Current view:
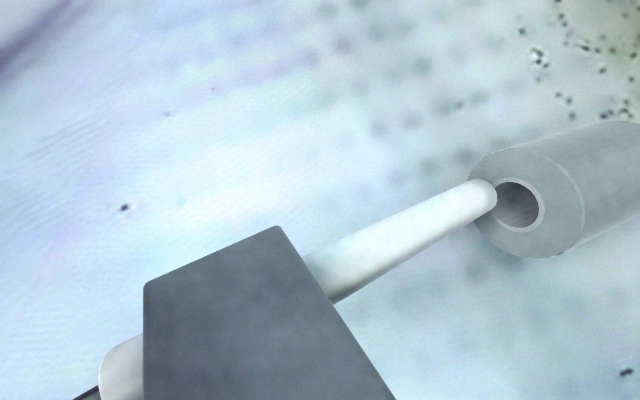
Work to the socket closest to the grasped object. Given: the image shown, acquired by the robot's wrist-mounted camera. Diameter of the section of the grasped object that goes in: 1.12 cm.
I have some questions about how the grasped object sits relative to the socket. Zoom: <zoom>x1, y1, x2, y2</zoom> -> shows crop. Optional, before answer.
<zoom>380, 70, 590, 280</zoom>
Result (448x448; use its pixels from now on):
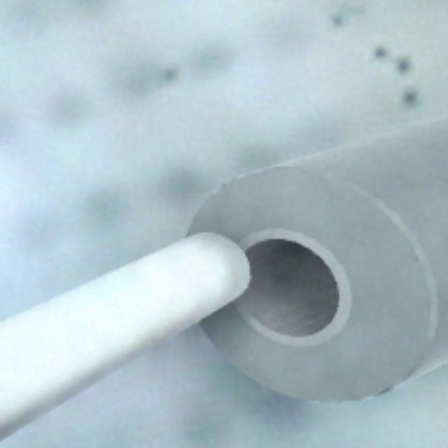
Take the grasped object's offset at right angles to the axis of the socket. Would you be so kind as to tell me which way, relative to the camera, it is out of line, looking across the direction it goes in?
Away from the camera
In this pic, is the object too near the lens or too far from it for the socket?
Too far
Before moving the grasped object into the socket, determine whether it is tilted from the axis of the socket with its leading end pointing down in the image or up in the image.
Up
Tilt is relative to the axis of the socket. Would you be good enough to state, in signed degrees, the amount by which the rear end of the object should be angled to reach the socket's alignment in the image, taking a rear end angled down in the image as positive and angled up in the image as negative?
-7°
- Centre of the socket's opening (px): (282,288)
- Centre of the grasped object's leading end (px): (219,263)
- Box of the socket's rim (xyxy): [234, 238, 339, 337]
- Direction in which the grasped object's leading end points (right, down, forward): [0.87, -0.37, 0.33]
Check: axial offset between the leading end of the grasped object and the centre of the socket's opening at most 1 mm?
No
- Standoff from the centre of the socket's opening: 4 mm
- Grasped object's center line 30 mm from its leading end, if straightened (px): (38,325)
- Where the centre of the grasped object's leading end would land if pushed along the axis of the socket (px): (241,255)
